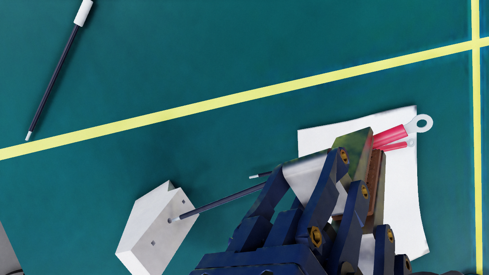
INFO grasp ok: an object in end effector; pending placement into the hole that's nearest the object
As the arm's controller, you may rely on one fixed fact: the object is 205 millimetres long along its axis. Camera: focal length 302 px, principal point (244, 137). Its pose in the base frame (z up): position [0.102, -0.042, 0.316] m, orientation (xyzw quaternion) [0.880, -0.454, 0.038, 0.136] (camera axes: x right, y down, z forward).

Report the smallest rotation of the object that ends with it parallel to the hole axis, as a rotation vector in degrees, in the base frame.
[1, -2, -3]

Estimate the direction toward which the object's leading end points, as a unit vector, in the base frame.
[-0.81, 0.28, -0.51]

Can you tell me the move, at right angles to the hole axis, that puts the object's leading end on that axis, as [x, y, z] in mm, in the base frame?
[-0.1, 1.4, 1.0]

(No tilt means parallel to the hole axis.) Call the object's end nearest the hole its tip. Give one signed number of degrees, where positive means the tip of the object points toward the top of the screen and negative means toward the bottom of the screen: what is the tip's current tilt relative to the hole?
-4

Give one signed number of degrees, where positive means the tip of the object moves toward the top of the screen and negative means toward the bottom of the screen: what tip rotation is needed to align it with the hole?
4

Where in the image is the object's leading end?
(172, 220)

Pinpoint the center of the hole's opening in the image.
(169, 220)

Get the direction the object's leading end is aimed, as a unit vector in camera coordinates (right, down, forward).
[-0.80, 0.39, 0.46]

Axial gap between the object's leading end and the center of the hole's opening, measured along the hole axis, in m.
0.002 m

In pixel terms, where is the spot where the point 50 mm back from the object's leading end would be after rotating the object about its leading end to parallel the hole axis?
(218, 207)

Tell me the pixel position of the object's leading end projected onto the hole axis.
(171, 220)

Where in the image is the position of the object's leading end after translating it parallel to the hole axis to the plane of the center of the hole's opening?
(171, 220)
